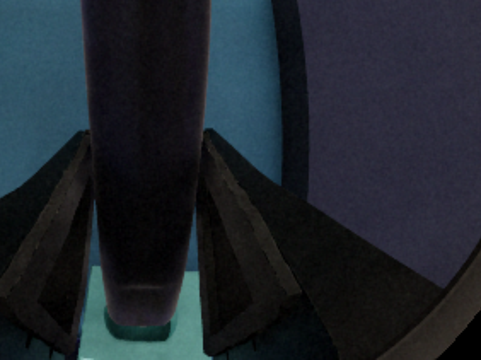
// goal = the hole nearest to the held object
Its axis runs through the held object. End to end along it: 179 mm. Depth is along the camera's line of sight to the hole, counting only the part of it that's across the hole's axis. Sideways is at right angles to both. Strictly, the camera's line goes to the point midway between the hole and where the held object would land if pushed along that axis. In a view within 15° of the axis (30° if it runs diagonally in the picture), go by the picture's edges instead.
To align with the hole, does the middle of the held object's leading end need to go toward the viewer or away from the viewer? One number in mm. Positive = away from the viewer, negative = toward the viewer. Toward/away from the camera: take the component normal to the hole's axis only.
-1.4
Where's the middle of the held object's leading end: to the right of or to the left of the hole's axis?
left
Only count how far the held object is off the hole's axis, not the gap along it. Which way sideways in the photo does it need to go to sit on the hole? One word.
right
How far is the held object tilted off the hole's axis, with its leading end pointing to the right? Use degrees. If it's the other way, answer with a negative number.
9.9
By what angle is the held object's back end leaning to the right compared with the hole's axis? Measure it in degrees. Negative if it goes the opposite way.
-9.9
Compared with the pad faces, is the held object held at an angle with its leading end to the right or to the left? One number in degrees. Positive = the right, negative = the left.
0.7
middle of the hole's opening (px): (141, 314)
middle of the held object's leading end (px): (141, 302)
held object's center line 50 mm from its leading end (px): (144, 247)
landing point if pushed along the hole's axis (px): (137, 310)
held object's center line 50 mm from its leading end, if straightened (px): (165, 256)
